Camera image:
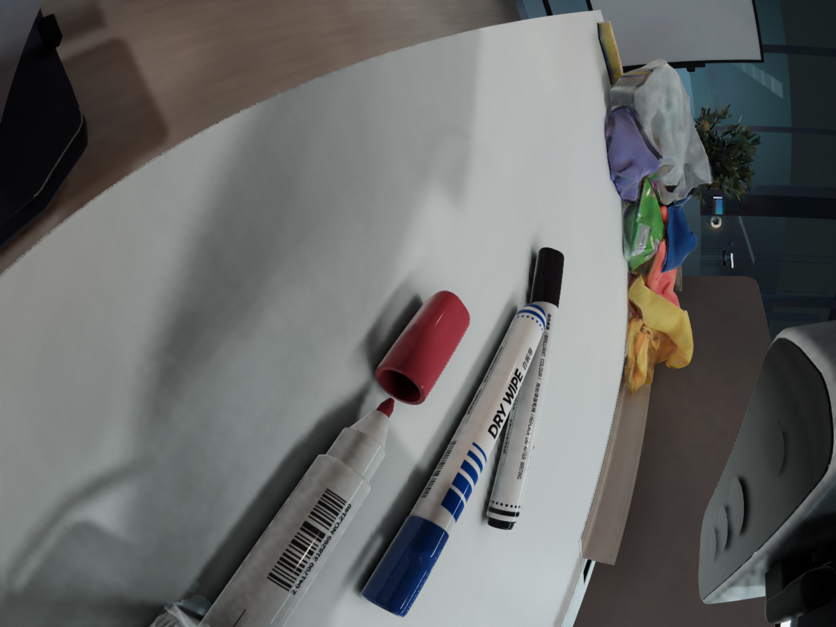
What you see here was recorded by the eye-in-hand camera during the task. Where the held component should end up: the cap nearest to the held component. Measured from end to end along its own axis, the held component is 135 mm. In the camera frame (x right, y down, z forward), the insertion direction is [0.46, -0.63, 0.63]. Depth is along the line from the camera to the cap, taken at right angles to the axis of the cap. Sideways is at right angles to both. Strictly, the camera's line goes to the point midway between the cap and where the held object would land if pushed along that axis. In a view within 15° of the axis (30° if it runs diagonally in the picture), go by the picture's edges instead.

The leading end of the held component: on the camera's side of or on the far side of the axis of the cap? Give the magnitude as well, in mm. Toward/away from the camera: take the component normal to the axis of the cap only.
Far side, 2.5 mm

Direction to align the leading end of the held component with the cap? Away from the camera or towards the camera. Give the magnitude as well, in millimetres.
Towards, 2.5 mm

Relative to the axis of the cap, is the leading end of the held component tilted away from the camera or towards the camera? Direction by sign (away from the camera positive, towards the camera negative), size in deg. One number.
-1

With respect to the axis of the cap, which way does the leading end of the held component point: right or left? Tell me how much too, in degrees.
Left, 1°

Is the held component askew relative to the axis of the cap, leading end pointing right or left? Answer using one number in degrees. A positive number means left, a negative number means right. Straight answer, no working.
+1

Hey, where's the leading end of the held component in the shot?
(392, 398)

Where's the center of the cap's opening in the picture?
(399, 386)

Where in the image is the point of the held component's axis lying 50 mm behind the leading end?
(282, 564)

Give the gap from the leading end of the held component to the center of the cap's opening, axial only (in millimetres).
2.9 mm

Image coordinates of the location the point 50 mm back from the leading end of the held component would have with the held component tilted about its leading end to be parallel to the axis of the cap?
(280, 562)

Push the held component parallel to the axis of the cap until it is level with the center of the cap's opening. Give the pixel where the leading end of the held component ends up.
(397, 390)

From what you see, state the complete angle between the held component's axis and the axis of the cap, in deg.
1°
